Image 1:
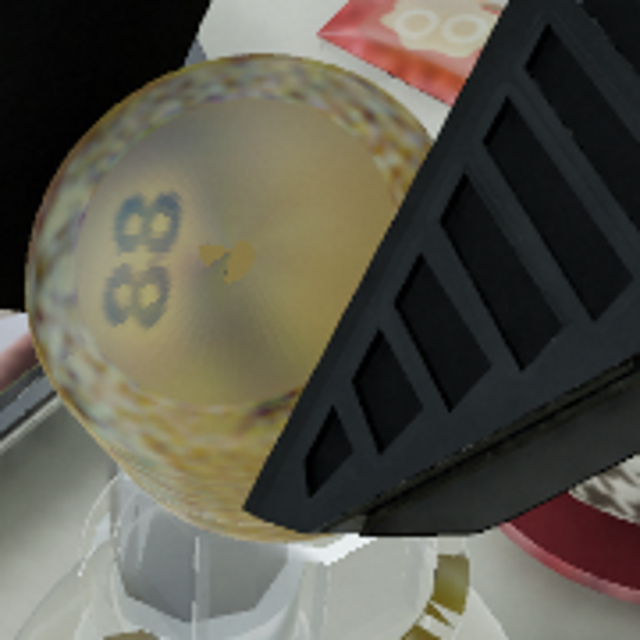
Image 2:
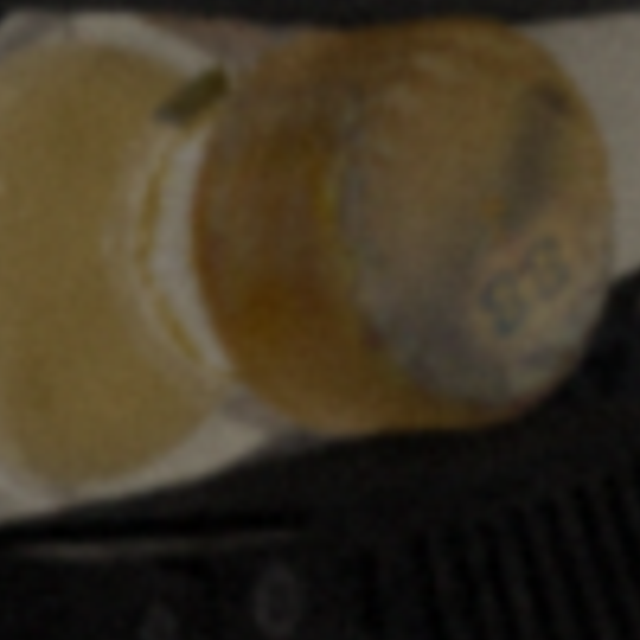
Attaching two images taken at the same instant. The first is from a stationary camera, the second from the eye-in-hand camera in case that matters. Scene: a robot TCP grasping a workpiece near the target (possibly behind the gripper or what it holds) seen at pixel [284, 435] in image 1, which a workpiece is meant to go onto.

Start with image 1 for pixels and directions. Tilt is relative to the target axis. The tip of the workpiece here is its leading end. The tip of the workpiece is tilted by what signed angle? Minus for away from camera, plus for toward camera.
-24°

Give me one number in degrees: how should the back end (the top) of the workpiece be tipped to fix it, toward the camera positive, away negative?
-24°

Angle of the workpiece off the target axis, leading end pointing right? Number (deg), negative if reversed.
+16

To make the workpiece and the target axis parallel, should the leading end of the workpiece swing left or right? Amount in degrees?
Left, 16°
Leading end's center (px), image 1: (294, 342)
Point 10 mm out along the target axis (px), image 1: (291, 341)
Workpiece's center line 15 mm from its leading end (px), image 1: (240, 259)
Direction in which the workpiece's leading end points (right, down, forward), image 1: [0.21, 0.28, 0.94]
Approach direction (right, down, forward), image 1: [-0.08, 0.64, 0.76]
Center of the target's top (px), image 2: (319, 235)
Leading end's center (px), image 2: (340, 232)
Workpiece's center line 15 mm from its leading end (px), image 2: (471, 221)
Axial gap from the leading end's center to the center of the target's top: 10 mm
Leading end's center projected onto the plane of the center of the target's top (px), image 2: (314, 236)
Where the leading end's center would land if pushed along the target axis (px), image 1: (287, 432)
